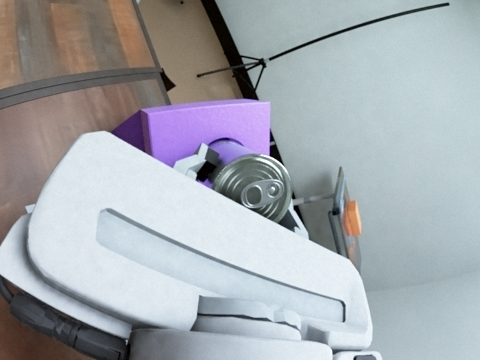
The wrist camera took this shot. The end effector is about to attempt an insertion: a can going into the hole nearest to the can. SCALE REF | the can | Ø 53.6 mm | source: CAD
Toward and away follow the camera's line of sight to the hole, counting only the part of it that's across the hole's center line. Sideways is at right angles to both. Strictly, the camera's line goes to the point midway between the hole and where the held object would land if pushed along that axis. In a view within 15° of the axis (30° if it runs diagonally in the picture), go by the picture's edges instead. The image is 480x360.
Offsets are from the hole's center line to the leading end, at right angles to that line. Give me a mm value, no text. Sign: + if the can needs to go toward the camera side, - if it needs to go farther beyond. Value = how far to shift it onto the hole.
-2.6
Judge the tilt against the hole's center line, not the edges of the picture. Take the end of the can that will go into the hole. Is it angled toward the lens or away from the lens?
Away from the lens
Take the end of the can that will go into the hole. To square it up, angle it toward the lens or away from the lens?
Toward the lens
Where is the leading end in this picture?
(225, 168)
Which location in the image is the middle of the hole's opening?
(223, 166)
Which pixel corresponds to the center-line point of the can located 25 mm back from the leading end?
(230, 174)
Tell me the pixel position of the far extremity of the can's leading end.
(246, 182)
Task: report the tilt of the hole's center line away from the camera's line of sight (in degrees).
32
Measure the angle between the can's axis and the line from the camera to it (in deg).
16
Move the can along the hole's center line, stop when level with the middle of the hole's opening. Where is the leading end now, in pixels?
(221, 165)
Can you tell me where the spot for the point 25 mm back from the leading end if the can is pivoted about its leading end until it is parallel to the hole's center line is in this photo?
(237, 176)
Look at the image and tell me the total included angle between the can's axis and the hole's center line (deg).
17
